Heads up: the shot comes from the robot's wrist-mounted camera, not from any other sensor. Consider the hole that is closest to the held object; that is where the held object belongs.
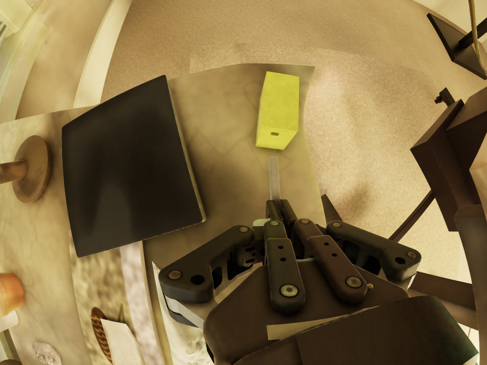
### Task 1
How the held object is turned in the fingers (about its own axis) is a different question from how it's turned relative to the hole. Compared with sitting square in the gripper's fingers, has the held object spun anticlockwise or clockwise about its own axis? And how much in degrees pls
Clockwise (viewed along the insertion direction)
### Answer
Hard to tell from this view: somewhere between 44° clockwise and 12° anticlockwise. A closer look or another angle would help.
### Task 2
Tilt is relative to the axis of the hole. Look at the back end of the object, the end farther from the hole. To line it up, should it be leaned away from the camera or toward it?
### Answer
Away
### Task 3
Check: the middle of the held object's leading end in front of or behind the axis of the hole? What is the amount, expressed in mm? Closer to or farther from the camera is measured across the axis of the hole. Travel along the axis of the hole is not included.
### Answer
Unclear from this view: probably between 12.0 mm in front and 1.0 mm in front. I'd look again from closer, or from another side.
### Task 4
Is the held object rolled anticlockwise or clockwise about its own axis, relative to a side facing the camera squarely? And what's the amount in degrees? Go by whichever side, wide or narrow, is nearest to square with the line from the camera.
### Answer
Hard to tell from this view: somewhere between 34° clockwise and 22° anticlockwise. I'd look again from closer, or from another side.
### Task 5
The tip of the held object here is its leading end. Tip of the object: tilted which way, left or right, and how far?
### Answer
8° to the left
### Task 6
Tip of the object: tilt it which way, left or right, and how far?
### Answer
8° to the right
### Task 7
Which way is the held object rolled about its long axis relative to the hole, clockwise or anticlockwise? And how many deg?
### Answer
Unclear from this view: somewhere between 34° clockwise and 23° anticlockwise. I'd look again from closer, or from another side.
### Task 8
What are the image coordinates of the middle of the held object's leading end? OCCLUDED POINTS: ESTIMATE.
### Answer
[272, 157]
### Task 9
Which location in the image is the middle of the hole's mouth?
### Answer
[274, 134]
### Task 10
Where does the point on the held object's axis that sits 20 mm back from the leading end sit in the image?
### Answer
[274, 180]
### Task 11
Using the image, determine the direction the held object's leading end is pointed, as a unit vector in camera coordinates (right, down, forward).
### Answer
[-0.01, -0.95, 0.30]
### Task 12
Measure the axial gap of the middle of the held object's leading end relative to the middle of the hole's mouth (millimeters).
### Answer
23.1
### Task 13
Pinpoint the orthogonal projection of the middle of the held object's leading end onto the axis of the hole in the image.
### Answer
[272, 158]
